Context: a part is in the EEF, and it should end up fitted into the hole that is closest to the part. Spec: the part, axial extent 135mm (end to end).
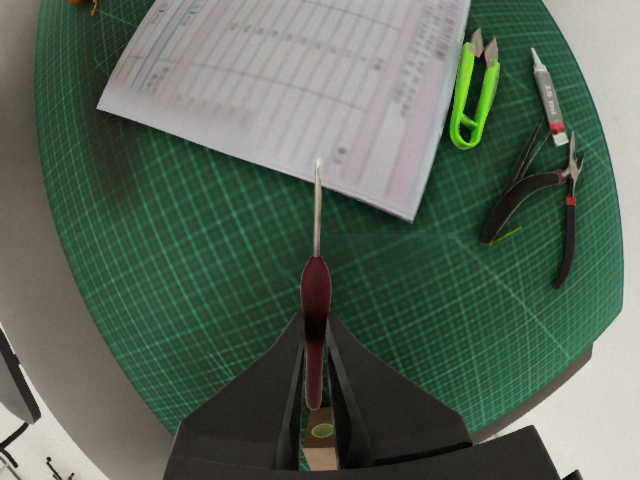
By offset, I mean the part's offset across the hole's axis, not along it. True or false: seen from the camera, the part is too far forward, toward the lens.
False
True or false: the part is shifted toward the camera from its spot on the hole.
False
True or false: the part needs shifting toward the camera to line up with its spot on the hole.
True
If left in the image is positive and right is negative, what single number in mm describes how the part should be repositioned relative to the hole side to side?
-1.6 mm
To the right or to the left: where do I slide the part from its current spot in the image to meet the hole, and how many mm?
To the right, 1.6 mm
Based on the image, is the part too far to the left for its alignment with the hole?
Yes
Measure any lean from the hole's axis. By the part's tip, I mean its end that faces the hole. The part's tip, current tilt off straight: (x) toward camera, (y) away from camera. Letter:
y
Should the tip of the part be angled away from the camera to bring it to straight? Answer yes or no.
no
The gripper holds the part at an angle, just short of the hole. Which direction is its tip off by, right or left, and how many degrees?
Left, 9 degrees
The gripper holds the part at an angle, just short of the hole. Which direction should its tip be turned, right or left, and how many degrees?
Right, 9 degrees
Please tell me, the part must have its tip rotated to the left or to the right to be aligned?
To the right.
